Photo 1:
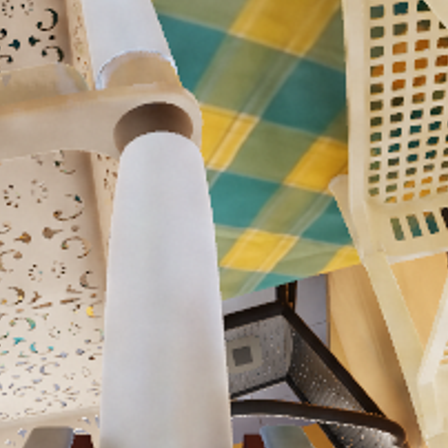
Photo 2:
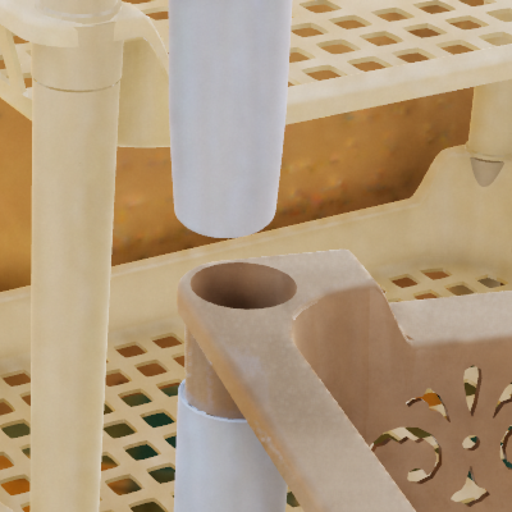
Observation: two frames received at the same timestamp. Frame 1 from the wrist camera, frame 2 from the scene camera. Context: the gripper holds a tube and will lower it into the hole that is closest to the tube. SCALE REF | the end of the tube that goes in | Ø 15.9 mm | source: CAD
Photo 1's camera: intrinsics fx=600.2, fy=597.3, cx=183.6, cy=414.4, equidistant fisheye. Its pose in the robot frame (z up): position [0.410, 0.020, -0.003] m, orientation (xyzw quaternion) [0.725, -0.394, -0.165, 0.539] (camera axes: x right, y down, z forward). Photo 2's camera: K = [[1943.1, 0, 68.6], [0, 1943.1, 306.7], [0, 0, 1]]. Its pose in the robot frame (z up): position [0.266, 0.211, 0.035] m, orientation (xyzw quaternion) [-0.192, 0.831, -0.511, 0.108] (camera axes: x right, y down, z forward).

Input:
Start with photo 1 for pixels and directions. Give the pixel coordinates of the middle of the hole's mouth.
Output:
(153, 132)
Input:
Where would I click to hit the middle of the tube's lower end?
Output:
(161, 162)
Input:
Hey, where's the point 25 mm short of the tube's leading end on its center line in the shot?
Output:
(162, 262)
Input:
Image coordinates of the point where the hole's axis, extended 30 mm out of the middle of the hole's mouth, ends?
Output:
(180, 244)
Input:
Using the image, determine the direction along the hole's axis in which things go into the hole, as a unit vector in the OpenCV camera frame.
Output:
[-0.19, -0.91, 0.36]
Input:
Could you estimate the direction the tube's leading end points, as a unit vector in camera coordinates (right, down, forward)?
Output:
[-0.03, -0.89, 0.45]
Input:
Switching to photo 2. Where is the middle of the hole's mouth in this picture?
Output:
(243, 285)
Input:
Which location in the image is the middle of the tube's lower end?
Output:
(224, 210)
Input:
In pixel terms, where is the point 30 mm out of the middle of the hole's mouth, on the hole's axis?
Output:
(255, 101)
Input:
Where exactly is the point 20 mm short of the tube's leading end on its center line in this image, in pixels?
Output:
(227, 94)
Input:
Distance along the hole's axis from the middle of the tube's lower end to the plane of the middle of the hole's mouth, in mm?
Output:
13.2 mm
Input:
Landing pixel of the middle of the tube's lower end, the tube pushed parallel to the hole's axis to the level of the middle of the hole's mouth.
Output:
(220, 289)
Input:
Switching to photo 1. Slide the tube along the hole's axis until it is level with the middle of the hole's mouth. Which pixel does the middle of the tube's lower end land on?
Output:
(150, 118)
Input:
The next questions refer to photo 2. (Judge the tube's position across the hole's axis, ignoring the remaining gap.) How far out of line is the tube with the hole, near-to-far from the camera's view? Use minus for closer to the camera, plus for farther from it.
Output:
-1.7 mm
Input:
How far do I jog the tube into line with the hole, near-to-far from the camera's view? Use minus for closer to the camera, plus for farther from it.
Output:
+1.7 mm
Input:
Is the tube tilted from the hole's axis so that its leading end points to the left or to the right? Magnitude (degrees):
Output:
right, 1 deg
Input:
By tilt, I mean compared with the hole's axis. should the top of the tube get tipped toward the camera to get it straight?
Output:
no
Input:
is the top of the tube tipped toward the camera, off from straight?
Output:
yes
